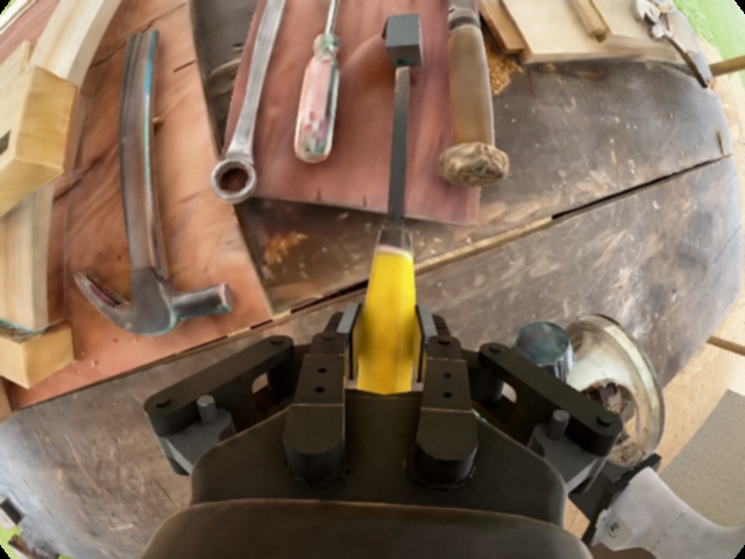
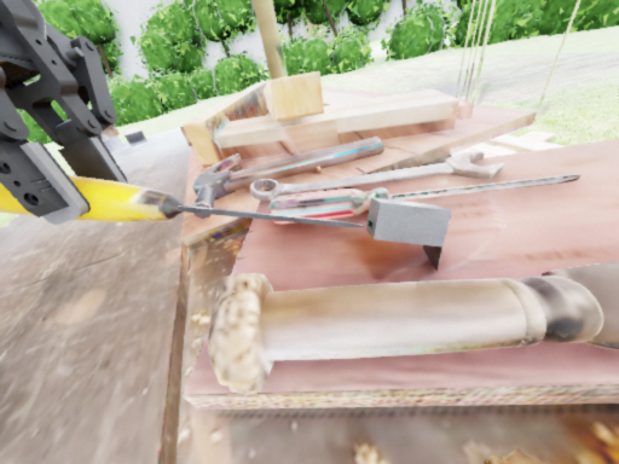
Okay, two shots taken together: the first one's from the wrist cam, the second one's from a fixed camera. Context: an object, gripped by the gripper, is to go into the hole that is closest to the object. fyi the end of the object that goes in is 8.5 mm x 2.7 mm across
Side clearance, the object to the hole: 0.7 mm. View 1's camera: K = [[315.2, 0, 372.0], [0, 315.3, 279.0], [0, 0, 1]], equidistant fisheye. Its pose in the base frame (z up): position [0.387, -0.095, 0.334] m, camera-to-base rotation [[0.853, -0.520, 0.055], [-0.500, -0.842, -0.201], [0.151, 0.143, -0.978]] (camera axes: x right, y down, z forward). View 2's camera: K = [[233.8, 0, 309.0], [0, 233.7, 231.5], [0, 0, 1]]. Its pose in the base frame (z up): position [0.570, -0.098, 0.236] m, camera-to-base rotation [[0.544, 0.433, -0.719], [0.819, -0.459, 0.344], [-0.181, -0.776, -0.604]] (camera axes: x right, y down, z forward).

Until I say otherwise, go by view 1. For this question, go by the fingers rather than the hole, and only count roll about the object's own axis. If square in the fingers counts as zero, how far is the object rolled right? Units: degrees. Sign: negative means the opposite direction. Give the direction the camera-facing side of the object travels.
-17

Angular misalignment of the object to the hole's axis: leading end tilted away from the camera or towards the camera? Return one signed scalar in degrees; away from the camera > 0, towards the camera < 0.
-1

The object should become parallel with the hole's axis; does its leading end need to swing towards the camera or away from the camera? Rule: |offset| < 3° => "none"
none

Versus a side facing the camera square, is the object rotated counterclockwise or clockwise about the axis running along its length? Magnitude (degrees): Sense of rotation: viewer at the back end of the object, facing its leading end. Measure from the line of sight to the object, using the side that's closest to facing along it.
Hard to tell from this view: somewhere between 2° counterclockwise and 33° counterclockwise. I'd look again from closer, or from another side.

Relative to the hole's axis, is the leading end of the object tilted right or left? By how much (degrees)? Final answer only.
0°
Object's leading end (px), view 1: (403, 67)
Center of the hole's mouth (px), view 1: (403, 61)
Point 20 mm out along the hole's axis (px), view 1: (402, 81)
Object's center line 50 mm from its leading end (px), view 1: (400, 125)
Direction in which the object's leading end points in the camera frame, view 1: [0.07, -0.99, 0.12]
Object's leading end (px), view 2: (362, 225)
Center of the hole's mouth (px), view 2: (370, 224)
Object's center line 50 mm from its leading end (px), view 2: (279, 217)
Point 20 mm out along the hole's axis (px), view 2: (336, 220)
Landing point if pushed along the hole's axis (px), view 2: (369, 226)
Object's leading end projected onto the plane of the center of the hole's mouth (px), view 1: (403, 63)
